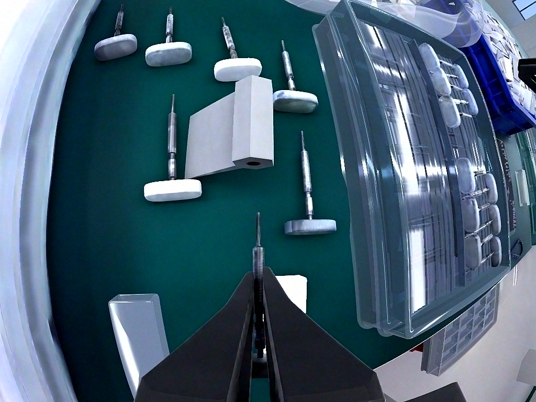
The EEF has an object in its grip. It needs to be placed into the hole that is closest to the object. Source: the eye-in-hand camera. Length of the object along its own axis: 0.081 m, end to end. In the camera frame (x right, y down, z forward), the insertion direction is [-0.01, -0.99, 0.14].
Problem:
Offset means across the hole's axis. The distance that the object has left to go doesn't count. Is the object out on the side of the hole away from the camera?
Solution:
Yes

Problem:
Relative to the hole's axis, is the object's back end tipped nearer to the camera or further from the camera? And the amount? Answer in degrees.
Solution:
15° nearer
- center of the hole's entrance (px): (253, 163)
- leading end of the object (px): (258, 212)
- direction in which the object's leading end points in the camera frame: [-0.02, -0.92, 0.39]

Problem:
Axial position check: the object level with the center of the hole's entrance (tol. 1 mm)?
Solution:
no
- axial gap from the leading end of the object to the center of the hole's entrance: 25 mm
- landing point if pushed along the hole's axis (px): (258, 165)
